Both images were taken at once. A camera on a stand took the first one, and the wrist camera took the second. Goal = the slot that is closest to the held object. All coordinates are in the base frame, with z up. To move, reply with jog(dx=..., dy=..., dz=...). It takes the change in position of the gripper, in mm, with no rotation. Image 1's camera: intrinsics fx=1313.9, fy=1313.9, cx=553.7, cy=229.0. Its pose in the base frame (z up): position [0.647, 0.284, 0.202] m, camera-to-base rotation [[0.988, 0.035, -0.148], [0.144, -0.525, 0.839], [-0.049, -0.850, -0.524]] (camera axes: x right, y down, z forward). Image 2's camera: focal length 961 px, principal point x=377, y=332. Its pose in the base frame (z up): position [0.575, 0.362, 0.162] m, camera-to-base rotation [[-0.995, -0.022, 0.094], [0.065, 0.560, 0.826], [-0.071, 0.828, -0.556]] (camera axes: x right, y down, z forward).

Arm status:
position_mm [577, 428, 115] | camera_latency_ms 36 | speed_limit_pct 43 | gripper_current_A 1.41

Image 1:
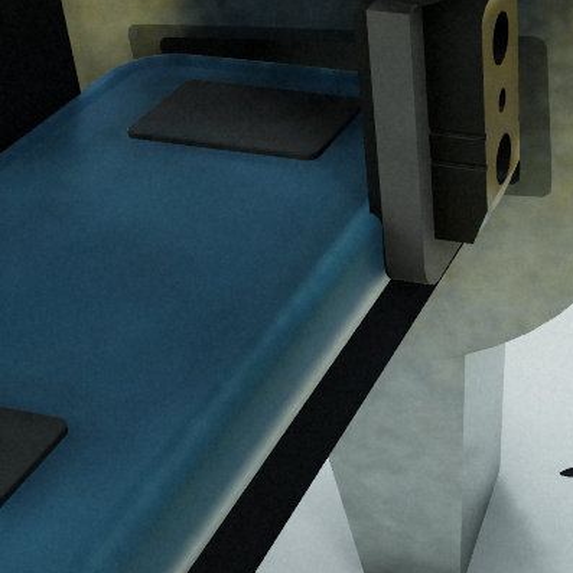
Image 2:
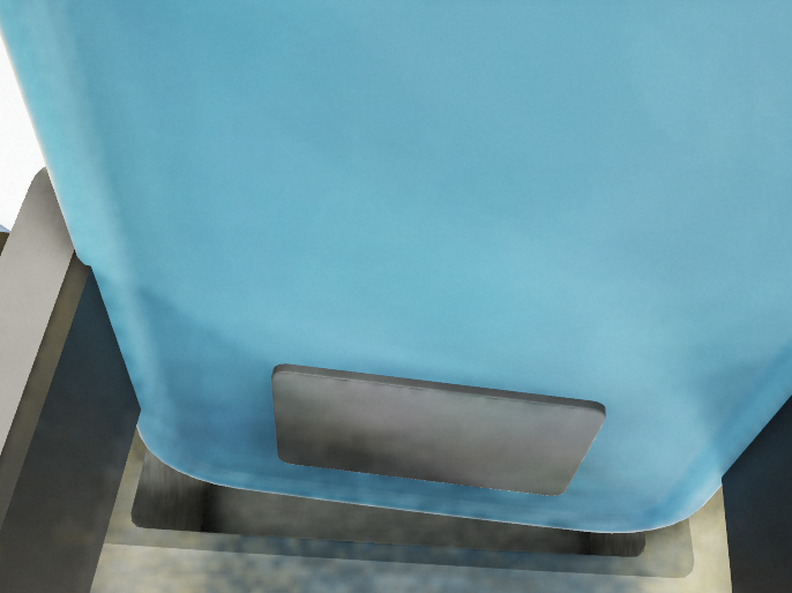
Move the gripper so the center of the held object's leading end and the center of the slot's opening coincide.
jog(dx=3, dy=4, dz=1)

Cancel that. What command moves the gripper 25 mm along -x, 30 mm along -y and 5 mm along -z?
jog(dx=-25, dy=-30, dz=-5)
